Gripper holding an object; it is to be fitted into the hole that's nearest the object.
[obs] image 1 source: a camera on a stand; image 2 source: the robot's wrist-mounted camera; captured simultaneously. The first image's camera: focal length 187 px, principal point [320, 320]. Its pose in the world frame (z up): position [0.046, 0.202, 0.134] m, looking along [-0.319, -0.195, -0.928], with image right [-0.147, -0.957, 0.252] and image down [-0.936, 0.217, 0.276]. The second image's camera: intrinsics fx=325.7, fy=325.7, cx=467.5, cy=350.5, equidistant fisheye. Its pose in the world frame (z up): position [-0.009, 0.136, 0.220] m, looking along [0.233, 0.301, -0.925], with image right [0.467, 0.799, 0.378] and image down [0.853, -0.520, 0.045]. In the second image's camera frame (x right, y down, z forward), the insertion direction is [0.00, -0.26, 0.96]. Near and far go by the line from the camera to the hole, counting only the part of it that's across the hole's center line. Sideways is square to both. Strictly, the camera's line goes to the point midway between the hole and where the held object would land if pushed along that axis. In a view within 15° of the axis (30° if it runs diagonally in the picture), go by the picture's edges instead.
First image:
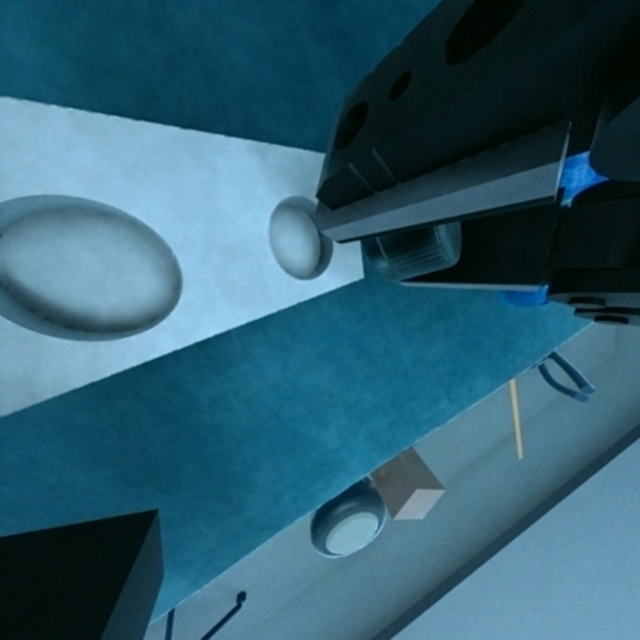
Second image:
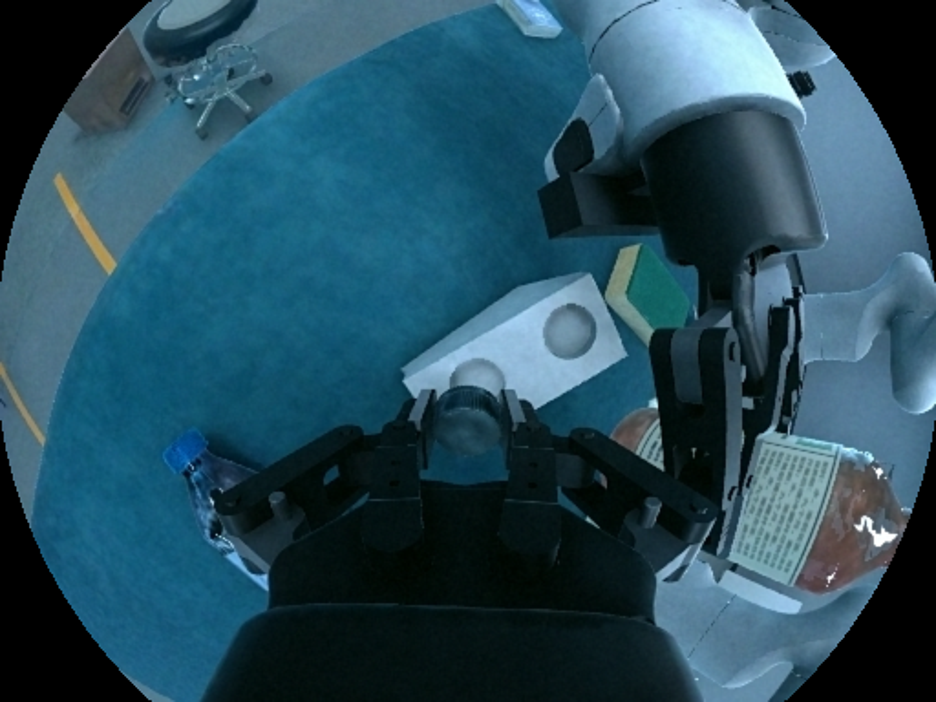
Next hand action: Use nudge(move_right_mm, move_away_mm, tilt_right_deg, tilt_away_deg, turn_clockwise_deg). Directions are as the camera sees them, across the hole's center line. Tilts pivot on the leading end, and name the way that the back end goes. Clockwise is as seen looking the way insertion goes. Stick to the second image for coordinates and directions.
nudge(5.6, 0.0, 2, -14, 0)

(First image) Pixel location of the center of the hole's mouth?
[305, 240]

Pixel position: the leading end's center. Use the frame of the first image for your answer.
[384, 229]

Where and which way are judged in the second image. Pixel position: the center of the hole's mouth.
[477, 385]

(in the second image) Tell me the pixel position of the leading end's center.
[467, 411]

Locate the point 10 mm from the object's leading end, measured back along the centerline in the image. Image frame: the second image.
[467, 425]

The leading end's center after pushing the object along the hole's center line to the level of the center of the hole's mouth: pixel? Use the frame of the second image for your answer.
[467, 385]

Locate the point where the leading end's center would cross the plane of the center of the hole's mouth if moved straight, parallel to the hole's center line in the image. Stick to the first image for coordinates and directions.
[315, 245]
